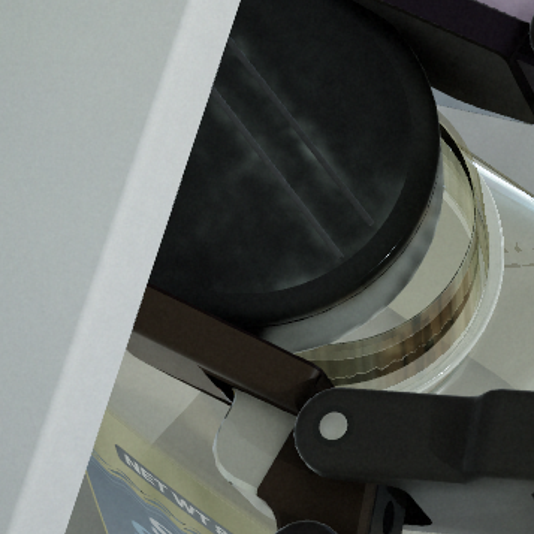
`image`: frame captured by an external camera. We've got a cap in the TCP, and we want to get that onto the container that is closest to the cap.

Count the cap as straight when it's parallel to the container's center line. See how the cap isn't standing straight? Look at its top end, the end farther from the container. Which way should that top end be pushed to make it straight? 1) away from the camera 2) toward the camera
1
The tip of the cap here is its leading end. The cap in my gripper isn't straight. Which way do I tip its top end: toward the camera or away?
Away from the camera.
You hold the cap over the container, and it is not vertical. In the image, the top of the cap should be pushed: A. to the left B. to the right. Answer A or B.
B
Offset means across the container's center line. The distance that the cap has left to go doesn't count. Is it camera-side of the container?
No.
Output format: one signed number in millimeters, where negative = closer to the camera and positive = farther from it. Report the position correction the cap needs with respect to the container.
-1.7
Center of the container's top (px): (325,206)
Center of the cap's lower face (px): (263,184)
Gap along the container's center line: 6.2 mm
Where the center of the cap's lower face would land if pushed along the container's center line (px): (266,203)
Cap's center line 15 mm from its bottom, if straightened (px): (257,138)
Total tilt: 7°
